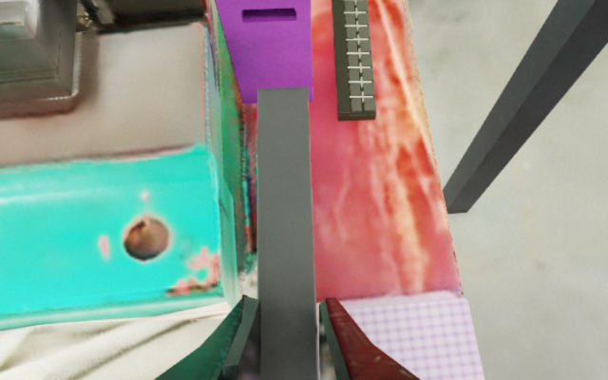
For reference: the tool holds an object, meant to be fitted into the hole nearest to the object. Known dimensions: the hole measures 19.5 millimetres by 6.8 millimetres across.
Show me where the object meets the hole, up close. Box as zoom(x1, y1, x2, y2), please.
zoom(120, 0, 450, 330)
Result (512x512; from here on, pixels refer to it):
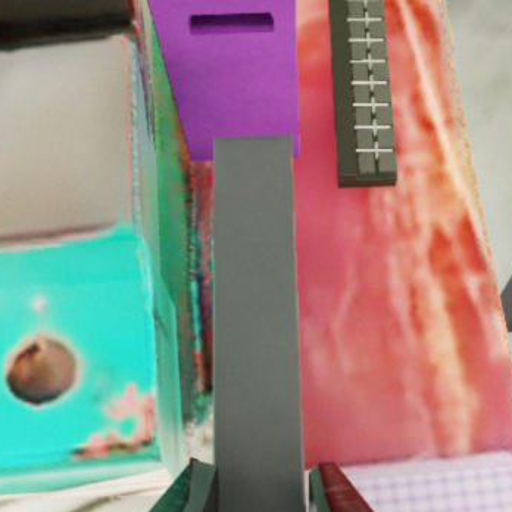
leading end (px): [252, 138]
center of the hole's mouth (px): [231, 23]
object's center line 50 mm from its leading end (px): [256, 360]
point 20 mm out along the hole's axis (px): [230, 99]
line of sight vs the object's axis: 58 degrees
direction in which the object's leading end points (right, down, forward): [-0.03, -0.93, 0.36]
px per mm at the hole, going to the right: 4.4
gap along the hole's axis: 28.9 mm
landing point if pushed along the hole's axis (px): [251, 28]
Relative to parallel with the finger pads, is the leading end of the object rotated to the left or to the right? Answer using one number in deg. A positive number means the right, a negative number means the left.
-1
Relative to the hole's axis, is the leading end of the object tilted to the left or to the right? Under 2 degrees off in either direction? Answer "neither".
neither
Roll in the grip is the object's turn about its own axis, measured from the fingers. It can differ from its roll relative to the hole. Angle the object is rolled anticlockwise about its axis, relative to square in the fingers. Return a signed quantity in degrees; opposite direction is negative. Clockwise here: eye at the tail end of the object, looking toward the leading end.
2
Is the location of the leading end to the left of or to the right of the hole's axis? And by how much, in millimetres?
right, 4.8 mm
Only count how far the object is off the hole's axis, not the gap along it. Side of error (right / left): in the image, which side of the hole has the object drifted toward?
Right
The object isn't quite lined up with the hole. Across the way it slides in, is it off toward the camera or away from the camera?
away
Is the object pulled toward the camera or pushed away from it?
pushed
